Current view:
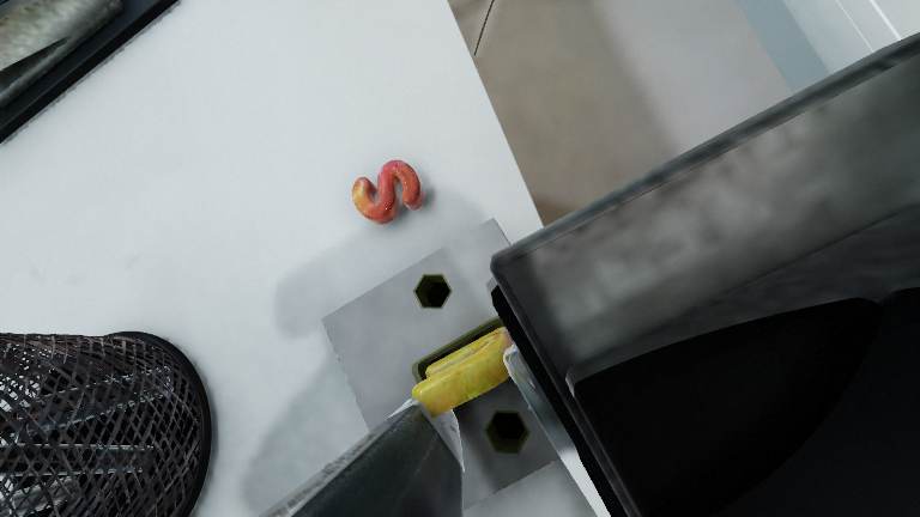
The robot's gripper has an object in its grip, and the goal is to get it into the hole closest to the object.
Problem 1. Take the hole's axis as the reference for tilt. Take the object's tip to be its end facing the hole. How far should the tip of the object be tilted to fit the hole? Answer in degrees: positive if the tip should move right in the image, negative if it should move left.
+2°

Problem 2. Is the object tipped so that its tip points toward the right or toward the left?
Its tip points toward the left.

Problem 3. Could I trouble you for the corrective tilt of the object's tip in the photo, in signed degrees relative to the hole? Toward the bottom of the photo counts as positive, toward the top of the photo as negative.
+13°

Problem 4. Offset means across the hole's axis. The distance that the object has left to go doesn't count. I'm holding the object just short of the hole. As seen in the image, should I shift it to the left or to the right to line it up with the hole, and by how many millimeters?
To the left, 1.6 mm
